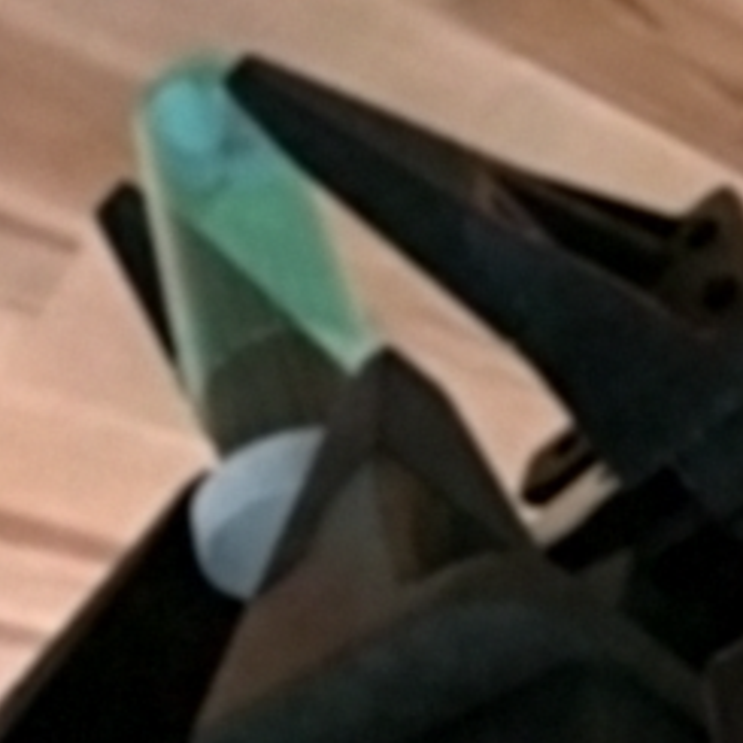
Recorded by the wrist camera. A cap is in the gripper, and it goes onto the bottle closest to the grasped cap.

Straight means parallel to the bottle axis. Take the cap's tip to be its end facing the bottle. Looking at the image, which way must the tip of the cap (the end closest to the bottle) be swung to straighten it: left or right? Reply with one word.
left

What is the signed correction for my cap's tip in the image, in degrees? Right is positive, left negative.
-4°

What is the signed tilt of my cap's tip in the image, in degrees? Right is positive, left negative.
4°

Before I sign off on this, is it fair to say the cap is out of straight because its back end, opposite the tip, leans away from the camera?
Yes

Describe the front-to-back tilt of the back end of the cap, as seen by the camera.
Leaning away from the camera

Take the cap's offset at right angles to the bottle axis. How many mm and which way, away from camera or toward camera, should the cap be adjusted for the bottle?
3 mm toward the camera.

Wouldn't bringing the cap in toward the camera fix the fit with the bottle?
Yes
